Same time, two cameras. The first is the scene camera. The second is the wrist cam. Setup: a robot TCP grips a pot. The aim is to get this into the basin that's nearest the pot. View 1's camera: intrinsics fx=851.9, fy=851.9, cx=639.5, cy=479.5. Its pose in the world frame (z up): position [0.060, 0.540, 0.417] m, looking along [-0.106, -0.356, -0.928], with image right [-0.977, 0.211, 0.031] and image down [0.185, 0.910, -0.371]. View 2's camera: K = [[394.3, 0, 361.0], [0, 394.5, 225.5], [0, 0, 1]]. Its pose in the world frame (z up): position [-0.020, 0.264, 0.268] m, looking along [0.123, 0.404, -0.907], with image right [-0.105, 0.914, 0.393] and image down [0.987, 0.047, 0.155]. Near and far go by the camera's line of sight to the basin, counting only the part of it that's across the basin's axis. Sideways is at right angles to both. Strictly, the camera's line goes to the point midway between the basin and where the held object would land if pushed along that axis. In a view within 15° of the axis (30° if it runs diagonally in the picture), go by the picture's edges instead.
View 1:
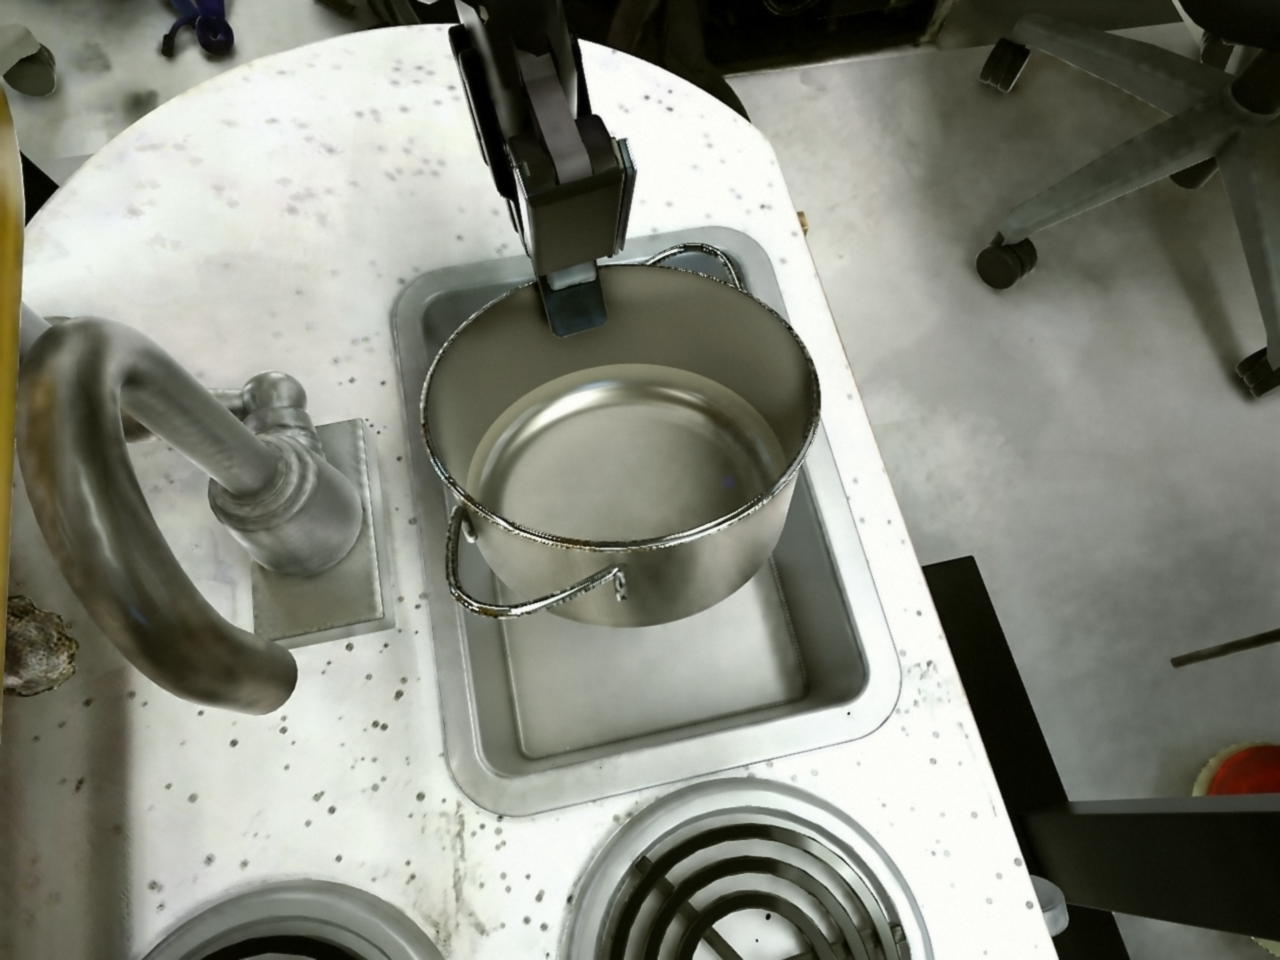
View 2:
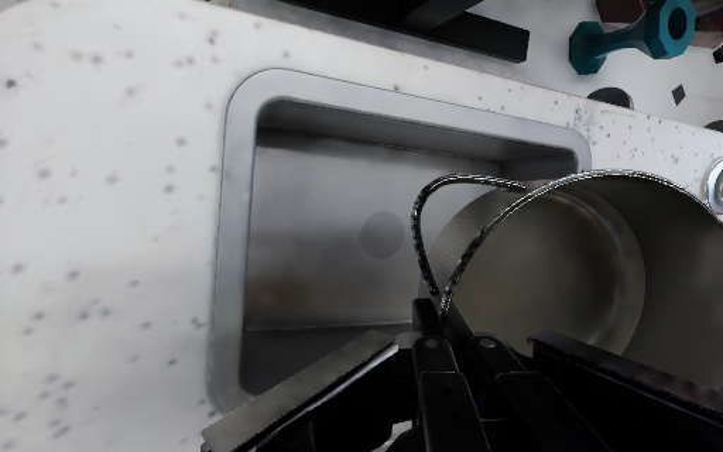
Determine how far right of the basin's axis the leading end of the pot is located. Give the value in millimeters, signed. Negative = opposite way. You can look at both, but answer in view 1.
1.8

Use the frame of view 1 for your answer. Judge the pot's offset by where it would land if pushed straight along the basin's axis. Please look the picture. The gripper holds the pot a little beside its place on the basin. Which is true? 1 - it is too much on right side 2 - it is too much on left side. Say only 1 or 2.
1

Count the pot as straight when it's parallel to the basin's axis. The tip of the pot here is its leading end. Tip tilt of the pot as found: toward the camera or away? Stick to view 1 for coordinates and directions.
As found, the tip is tilted 17.1° toward the camera.

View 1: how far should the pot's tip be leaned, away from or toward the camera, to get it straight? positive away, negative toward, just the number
+17.1°

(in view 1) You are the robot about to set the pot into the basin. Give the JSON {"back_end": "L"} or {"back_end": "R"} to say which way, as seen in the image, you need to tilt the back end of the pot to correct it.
{"back_end": "R"}

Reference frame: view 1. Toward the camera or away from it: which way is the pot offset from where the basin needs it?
Toward

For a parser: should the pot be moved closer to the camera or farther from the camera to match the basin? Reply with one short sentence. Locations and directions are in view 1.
It should be moved farther from the camera.

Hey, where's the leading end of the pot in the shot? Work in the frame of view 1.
[628, 501]

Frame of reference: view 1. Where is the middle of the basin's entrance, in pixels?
[625, 480]

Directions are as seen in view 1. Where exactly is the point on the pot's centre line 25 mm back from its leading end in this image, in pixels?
[625, 458]

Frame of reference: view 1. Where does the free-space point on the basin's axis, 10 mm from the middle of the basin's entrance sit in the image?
[625, 472]

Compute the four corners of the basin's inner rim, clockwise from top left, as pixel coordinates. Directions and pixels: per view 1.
[414, 297], [735, 245], [875, 697], [482, 785]

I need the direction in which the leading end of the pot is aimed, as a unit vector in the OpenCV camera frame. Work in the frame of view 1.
[0.04, 0.63, 0.78]

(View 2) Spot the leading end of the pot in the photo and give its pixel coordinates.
[520, 288]

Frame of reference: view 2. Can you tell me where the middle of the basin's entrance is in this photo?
[433, 259]

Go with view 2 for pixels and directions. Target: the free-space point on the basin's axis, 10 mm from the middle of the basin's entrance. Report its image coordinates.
[443, 263]

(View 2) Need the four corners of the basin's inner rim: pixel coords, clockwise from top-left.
[258, 94], [581, 152], [544, 364], [236, 404]

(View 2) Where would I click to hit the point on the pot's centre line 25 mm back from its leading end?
[546, 304]

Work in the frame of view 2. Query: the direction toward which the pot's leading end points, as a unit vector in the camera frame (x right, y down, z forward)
[-0.10, -0.14, 0.99]

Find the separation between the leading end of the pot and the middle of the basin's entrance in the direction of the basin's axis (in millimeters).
46.1

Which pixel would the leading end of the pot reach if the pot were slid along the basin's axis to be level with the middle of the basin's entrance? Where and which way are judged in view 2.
[466, 267]

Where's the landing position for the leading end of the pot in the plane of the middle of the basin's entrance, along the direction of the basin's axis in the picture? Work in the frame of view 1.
[626, 538]
